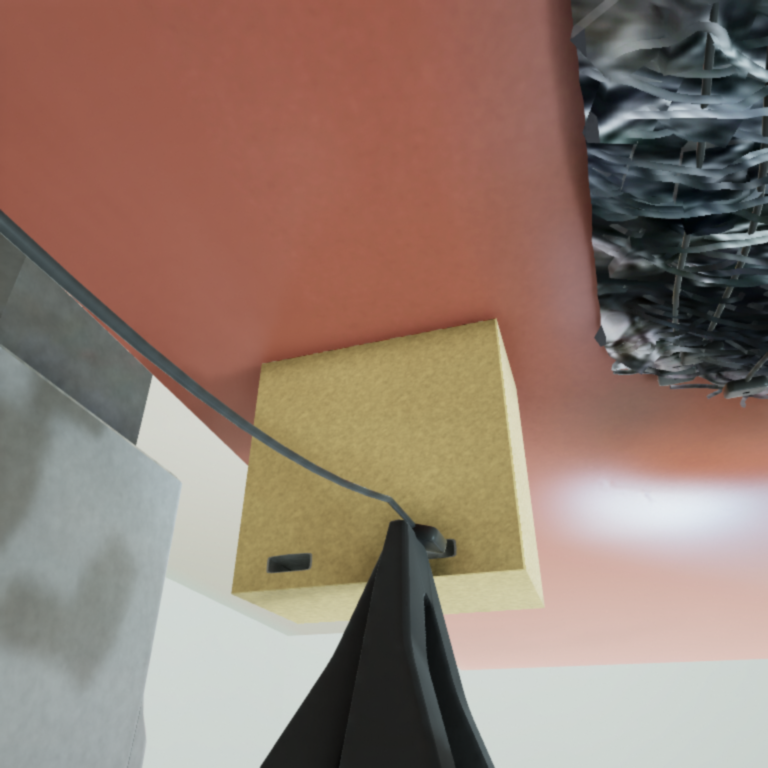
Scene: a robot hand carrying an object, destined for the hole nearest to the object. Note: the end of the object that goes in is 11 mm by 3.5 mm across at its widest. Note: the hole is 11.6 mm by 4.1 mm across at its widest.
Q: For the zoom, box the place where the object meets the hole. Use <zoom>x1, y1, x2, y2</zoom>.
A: <zoom>360, 450, 490, 580</zoom>
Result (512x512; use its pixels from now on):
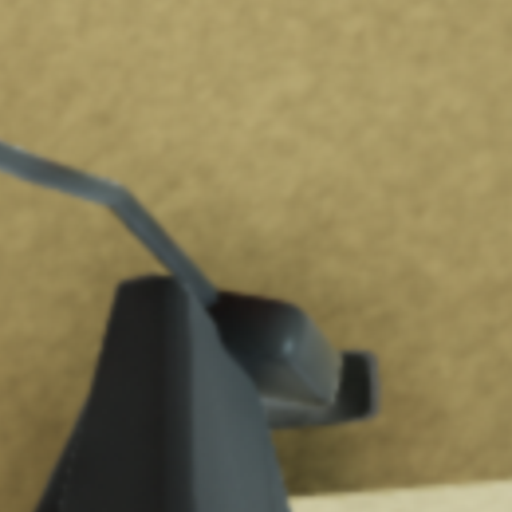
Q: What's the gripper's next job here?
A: Turn the object 15° counterclockwise, as seen from its tail end. Then push it straight in.
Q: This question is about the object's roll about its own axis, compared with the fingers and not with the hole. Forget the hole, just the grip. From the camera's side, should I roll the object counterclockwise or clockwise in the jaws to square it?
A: counterclockwise
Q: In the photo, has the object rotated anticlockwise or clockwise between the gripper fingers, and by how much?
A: It has rotated 17° clockwise between the fingers.
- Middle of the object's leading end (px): (256,370)
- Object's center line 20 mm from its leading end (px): (151,260)
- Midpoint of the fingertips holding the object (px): (192,338)
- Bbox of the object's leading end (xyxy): [164, 328, 350, 415]
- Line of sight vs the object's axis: 23°
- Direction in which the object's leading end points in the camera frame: [0.33, 0.50, 0.80]
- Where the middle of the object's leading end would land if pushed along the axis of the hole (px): (274,390)
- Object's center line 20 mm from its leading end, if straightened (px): (156,257)
